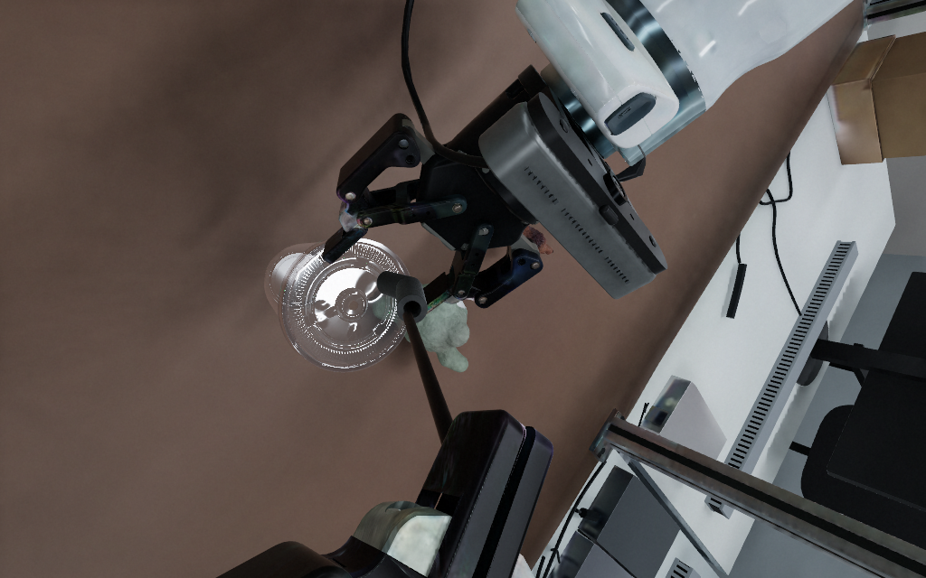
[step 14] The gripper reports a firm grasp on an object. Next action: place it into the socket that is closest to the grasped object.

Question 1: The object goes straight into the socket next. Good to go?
Not yet. Tilt the object's back end 3.4 degrees left and 3.6 degrees farther from the camera, pivoting on its leading end. Move the object 0.32 cm right. Then guide it straight in.
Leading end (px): (407, 315)
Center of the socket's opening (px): (412, 309)
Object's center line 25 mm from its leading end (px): (411, 327)
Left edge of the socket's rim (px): (403, 310)
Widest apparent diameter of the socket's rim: 18 px
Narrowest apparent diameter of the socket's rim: 17 px
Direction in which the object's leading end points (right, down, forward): [-0.20, -0.21, 0.96]
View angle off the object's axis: 15.9 degrees
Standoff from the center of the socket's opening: 0.93 cm
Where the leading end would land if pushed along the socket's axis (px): (407, 310)
